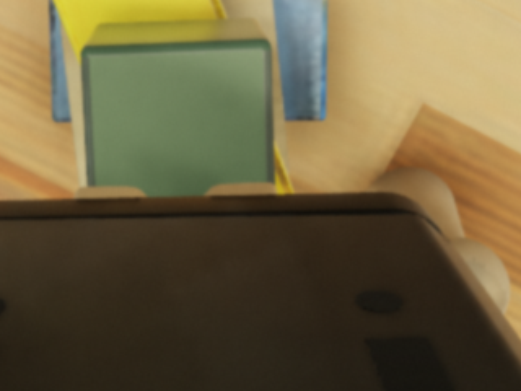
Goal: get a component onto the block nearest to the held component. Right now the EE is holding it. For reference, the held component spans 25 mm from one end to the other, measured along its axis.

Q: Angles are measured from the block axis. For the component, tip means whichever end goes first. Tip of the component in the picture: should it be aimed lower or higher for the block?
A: lower

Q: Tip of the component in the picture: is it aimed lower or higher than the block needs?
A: higher

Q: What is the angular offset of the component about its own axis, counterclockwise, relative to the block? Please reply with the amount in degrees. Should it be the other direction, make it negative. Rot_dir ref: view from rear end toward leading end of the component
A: -1

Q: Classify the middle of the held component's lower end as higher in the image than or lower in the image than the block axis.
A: lower

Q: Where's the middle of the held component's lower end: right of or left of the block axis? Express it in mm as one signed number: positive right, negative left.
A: -0.1

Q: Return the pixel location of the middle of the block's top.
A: [179, 136]

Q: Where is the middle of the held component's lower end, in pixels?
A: [177, 269]

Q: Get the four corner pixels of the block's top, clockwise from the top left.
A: [78, 47], [272, 39], [277, 222], [88, 229]

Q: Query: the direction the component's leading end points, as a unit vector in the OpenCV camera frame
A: [-0.01, -0.36, 0.93]

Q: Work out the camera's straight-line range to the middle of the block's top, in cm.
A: 16.3 cm

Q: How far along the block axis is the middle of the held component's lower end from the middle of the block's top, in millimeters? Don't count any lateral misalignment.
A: Unclear from nearly end-on: roughly 26 to 43 mm. A look from the side would settle it.

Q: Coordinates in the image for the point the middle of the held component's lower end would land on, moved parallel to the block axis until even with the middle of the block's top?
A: [178, 196]
